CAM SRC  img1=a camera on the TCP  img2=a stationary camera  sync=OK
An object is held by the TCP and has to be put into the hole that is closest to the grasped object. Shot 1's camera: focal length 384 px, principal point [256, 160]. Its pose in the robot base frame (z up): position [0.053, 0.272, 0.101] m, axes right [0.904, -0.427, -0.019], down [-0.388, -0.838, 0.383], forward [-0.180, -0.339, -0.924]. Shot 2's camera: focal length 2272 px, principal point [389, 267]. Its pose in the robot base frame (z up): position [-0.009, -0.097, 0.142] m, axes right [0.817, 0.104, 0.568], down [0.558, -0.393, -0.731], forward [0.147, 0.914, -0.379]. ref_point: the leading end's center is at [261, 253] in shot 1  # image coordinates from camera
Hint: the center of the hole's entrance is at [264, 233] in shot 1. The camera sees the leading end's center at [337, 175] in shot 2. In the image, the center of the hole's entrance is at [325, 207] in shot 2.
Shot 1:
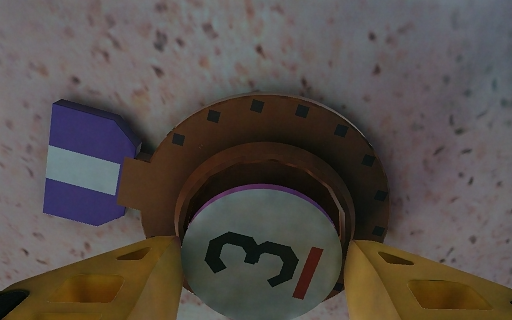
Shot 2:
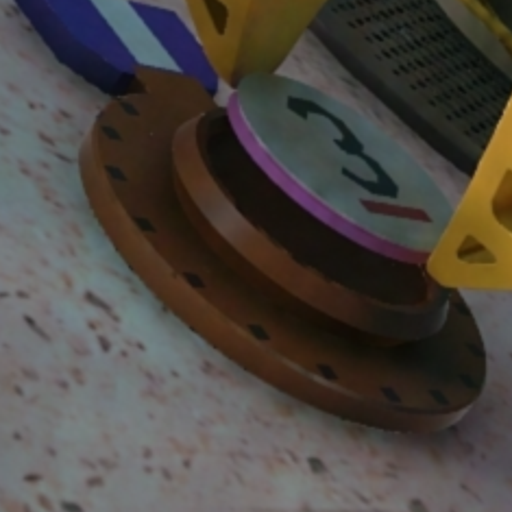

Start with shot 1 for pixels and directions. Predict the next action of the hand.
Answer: Shift the object 1 mm right and 2 mm closer to the camera. Then push it straight in.
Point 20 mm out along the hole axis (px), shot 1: [264, 284]
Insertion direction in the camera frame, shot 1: [0.02, -0.38, 0.92]
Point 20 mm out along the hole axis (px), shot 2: [401, 107]
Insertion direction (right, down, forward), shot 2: [-0.57, 0.73, 0.38]
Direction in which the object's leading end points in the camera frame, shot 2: [-0.57, 0.73, 0.36]
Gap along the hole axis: 6 mm
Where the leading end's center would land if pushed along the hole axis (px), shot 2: [315, 205]
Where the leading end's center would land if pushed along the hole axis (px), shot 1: [261, 240]
